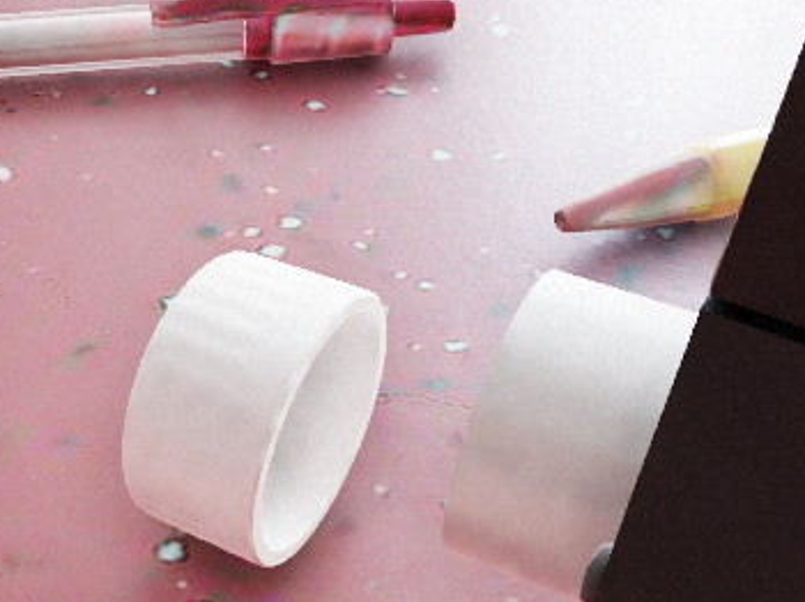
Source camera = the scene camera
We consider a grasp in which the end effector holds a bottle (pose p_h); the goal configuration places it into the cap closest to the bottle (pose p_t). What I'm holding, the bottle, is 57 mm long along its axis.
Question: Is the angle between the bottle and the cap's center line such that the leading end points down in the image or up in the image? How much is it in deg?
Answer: 1° down

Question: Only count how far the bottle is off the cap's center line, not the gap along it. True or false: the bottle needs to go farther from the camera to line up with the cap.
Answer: True

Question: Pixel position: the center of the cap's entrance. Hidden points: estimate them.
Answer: (322, 433)

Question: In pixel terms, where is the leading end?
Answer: (503, 413)

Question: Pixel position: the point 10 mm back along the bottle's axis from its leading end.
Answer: (614, 452)

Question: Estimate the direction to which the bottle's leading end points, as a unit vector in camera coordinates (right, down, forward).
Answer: [-0.86, -0.36, 0.36]

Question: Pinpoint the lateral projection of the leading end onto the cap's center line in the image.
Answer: (496, 501)

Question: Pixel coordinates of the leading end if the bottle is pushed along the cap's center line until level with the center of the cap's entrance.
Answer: (310, 342)
